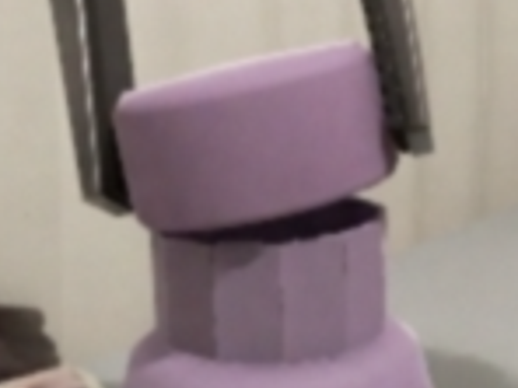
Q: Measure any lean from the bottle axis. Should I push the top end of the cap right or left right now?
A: Right

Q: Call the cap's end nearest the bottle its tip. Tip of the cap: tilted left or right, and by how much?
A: Right by 9°
